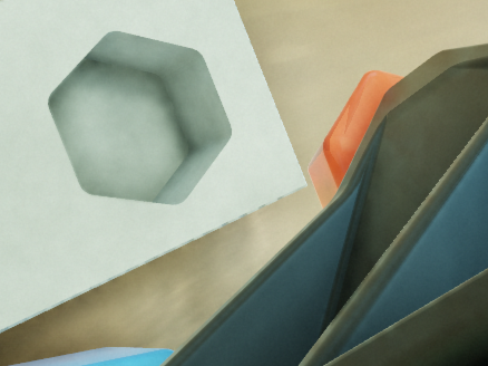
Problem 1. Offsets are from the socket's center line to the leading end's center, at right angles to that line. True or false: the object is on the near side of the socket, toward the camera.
False
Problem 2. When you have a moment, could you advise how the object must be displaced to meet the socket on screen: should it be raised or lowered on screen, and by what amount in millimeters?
Raised, 20.3 mm
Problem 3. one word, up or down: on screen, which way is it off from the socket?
down
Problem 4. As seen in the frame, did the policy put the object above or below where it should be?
Below
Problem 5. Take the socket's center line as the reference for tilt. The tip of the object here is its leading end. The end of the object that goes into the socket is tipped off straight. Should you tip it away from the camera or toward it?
away
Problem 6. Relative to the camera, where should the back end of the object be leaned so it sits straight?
Toward the camera
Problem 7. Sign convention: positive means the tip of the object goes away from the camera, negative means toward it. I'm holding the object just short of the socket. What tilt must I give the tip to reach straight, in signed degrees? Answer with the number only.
4
